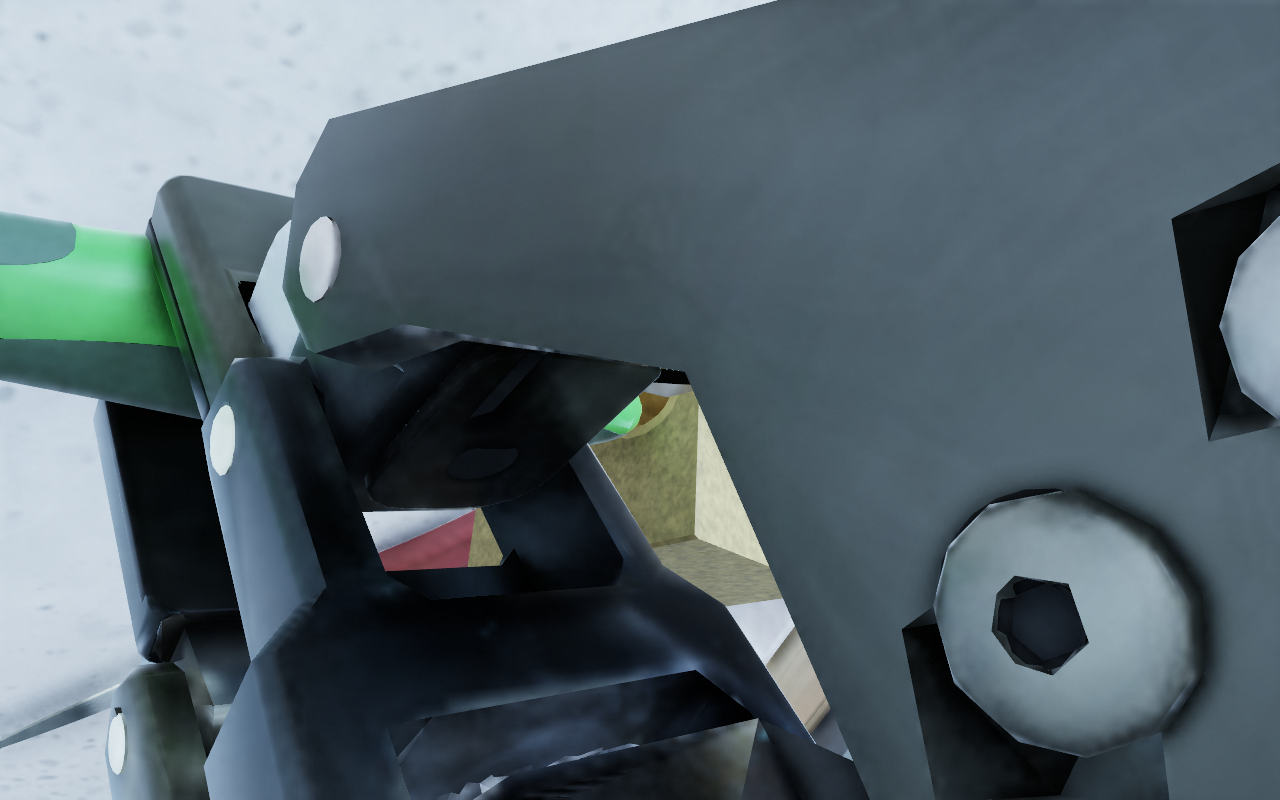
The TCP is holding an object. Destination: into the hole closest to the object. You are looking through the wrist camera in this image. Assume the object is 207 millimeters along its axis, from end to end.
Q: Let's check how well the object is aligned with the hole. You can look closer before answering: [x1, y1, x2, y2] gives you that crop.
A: [530, 290, 830, 590]
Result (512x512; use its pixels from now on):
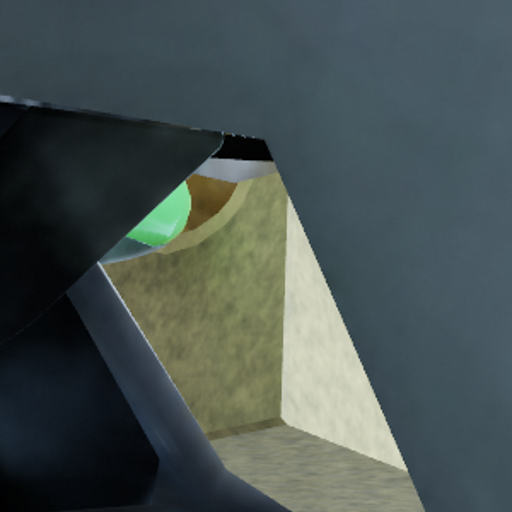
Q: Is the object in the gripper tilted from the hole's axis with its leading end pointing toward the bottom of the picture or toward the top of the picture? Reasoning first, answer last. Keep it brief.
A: Leading end at x=179, y=207
10 mm back along its center line: x=95, y=192
If it were straight, that would be at x=101, y=168
The difference has a component of 24.2 px toward the bottom of the picture
At about 11.32 px/mm, that's 24.2 / 11.32 = 2.1 mm
Its tail end leans asin(2.1 / 10) = 12° that way, so its leading end points toward the top of the picture
So: up
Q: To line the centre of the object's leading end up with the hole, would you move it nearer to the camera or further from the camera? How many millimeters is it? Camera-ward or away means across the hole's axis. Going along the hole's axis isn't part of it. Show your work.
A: Leading end at x=179, y=207, hole at x=190, y=159
Gap along the axis ≈ 3.2 mm
Pushed straight in, it lands at x=202, y=218
Its miss has a component of 38.4 px nearer to the camera
Scale that way ≈ 6.76 px/mm
Offset = 38.4 / 6.76 = 5.7 mm
So: 5.7 mm further
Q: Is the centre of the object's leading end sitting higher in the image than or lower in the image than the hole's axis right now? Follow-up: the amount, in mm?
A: 4.5 mm lower
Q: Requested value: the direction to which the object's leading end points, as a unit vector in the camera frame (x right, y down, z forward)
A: [0.74, 0.14, 0.66]
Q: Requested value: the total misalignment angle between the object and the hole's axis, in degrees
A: 13
